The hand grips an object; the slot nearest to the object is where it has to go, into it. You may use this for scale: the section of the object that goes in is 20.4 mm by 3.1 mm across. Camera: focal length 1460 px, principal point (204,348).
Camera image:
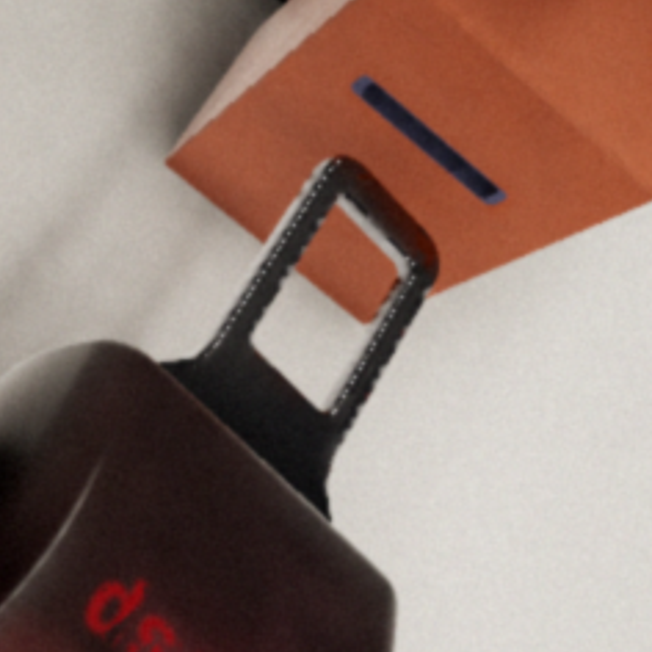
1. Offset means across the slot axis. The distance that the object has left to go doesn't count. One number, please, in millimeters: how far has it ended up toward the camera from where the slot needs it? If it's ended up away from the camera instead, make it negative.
+4 mm
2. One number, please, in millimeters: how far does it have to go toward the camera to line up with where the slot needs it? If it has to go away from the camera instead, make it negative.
-4 mm
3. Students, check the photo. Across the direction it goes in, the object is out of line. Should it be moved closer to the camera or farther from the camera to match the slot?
Farther
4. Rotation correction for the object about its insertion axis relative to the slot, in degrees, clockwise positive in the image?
-9
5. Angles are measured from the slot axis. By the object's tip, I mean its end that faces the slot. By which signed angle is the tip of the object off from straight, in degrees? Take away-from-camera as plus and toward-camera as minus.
+4°
